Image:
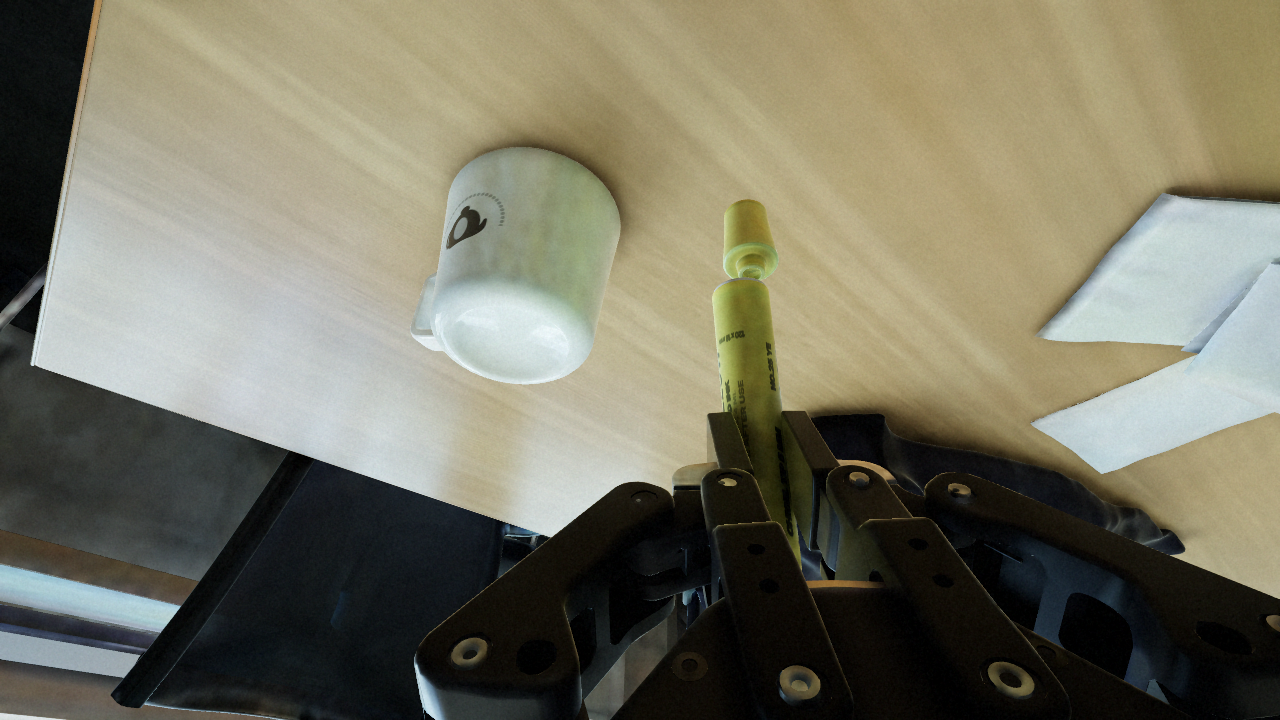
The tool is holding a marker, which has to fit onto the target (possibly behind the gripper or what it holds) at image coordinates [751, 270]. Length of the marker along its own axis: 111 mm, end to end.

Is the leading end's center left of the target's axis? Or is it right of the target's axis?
Left
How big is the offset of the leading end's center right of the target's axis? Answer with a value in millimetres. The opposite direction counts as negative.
-4.5
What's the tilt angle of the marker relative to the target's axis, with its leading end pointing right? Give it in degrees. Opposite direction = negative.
0
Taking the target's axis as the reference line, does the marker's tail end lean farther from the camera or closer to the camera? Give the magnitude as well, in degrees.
Farther, 11°
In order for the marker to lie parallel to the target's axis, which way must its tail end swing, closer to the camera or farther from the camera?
Closer
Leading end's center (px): (740, 291)
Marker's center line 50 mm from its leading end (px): (755, 438)
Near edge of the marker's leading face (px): (738, 276)
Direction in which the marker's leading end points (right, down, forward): [-0.01, -0.90, 0.44]
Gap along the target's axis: 9.1 mm
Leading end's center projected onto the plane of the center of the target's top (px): (738, 271)
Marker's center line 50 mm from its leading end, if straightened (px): (752, 424)
